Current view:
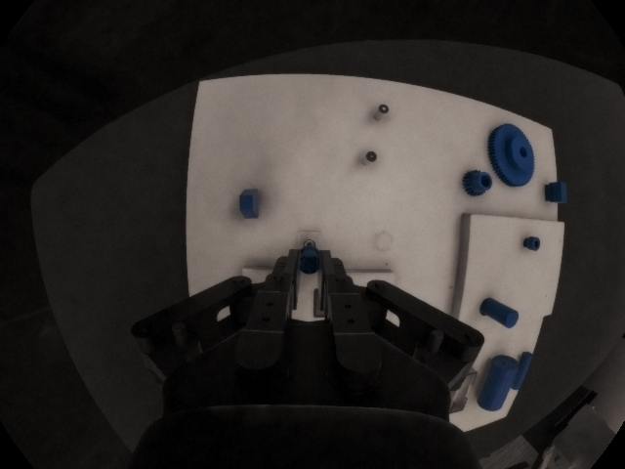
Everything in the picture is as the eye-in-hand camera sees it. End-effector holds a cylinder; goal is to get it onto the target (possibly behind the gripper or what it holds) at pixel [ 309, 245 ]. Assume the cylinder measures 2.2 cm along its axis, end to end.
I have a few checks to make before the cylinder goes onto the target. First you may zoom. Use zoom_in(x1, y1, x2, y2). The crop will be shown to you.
zoom_in(260, 210, 360, 310)
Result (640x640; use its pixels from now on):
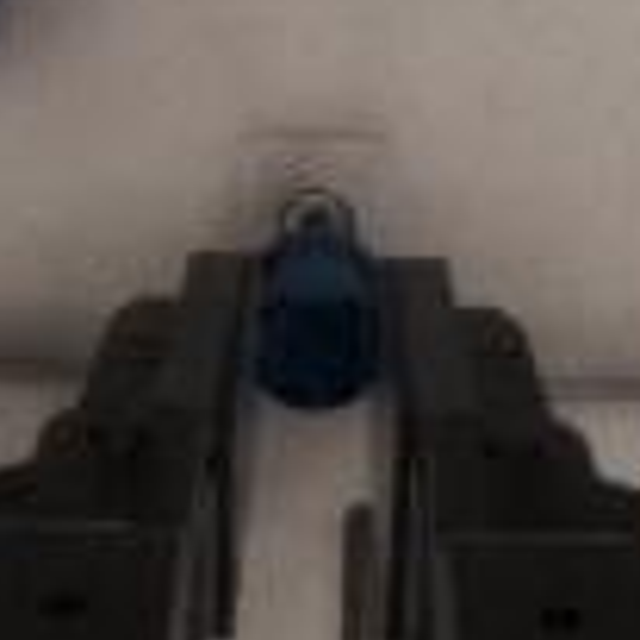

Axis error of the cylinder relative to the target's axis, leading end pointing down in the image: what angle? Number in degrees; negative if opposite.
-14

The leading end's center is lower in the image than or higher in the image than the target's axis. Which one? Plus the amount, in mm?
lower, 5.7 mm

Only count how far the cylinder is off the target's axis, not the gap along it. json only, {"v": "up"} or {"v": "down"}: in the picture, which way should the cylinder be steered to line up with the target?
{"v": "up"}

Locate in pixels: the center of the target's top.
(316, 227)

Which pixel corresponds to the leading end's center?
(315, 289)

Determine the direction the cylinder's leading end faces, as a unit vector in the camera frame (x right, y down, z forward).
[0.00, -0.32, 0.95]

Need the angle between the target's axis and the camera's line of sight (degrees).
7°

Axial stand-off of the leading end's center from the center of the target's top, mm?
Unclear from nearly end-on: roughly 0 to 15 mm. A look from the side would help.

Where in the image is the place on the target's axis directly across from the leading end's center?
(316, 235)

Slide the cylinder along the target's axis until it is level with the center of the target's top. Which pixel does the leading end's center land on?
(315, 280)

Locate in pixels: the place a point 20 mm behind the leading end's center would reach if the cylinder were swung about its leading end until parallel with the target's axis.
(315, 323)
